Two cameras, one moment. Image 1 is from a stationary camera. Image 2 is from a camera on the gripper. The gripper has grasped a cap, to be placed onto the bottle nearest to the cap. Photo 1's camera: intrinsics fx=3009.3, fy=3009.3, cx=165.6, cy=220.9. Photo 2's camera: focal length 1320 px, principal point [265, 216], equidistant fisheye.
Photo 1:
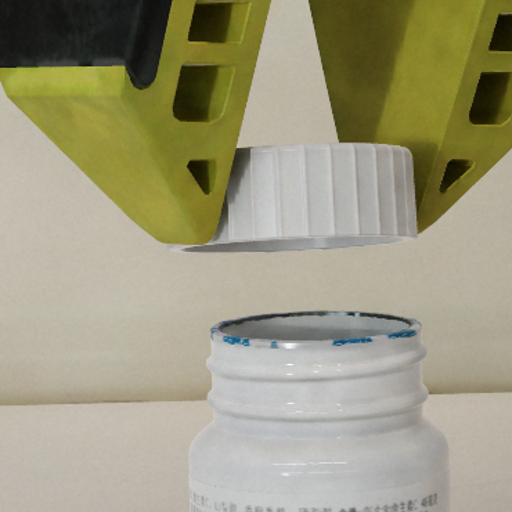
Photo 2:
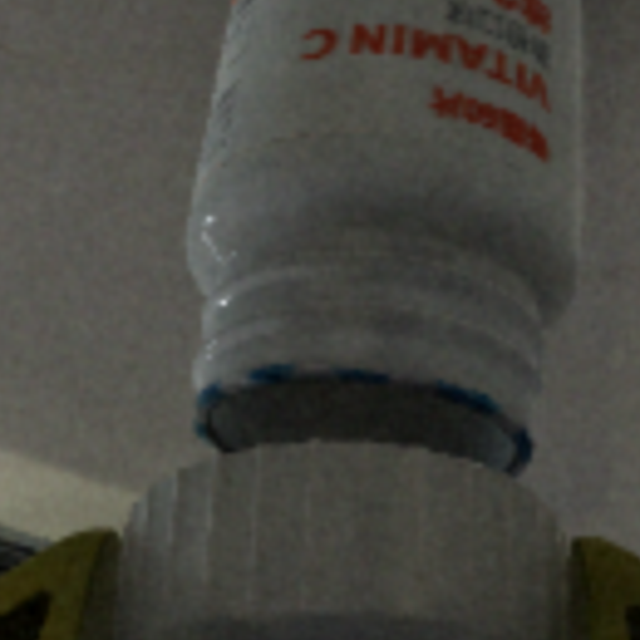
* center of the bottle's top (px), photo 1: [315, 325]
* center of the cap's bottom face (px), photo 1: [292, 245]
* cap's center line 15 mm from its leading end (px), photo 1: [287, 156]
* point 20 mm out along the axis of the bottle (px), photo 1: [313, 206]
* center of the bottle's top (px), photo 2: [361, 447]
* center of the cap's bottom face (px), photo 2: [344, 549]
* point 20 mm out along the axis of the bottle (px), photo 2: [338, 634]
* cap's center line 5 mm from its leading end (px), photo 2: [343, 597]
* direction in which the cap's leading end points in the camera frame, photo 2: [0.06, -0.76, 0.64]
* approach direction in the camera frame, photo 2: [0.14, -0.85, 0.51]
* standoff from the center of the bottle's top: 0.0130 m
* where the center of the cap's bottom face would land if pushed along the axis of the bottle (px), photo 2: [360, 425]
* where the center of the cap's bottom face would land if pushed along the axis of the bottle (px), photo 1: [294, 321]
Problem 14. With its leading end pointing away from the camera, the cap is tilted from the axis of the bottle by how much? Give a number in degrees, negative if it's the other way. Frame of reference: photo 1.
-10.2
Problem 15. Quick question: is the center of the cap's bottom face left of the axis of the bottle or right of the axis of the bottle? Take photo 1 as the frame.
left
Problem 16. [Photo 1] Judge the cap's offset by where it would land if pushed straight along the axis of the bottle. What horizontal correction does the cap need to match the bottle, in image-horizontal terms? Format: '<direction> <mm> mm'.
right 3.6 mm
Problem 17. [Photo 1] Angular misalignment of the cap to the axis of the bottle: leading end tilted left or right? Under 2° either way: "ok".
ok
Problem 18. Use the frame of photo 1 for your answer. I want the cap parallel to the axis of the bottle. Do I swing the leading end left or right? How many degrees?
left, 1.4°
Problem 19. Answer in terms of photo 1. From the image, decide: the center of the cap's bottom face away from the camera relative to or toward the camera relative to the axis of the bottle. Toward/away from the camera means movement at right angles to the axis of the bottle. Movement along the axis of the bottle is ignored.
away
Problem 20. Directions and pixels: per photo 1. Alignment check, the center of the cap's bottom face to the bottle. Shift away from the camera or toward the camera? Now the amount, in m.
toward, 0.0047 m
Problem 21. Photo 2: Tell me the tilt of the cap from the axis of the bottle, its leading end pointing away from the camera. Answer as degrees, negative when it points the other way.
9.2
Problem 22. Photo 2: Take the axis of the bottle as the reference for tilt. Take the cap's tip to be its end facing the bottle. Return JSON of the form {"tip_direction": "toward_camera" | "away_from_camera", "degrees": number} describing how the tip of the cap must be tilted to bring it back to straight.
{"tip_direction": "toward_camera", "degrees": 9.2}
